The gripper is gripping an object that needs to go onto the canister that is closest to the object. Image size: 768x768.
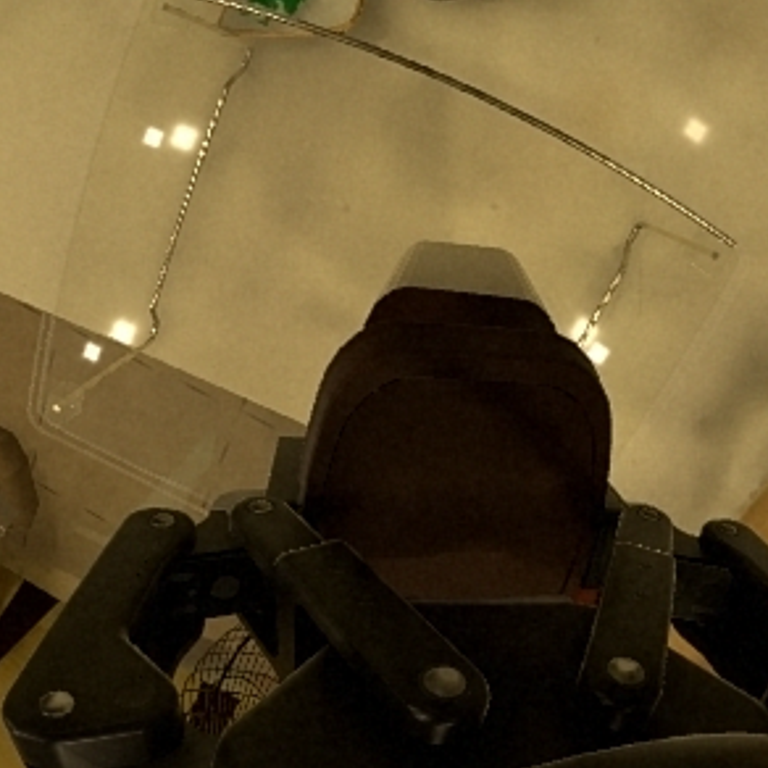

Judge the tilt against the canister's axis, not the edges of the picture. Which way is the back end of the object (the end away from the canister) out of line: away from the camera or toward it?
Away from the camera
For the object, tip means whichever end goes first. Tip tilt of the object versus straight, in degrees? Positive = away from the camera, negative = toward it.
-3.4°
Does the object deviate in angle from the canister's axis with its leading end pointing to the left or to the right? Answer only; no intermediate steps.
Left
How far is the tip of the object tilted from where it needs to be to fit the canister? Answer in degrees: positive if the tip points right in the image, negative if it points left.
-10.4°
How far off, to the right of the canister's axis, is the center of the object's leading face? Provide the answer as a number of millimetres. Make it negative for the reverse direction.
0.0
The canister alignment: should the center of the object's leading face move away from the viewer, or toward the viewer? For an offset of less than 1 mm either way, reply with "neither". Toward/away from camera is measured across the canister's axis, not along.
neither
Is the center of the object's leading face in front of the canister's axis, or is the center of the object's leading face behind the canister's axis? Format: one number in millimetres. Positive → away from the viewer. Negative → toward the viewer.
-0.3
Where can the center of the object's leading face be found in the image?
(445, 521)
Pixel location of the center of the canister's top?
(449, 442)
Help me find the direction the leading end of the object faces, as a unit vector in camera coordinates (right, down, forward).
[0.01, -0.53, 0.85]
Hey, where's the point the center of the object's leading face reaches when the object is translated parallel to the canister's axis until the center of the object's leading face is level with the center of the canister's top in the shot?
(450, 441)
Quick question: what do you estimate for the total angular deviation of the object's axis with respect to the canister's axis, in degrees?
10.9°
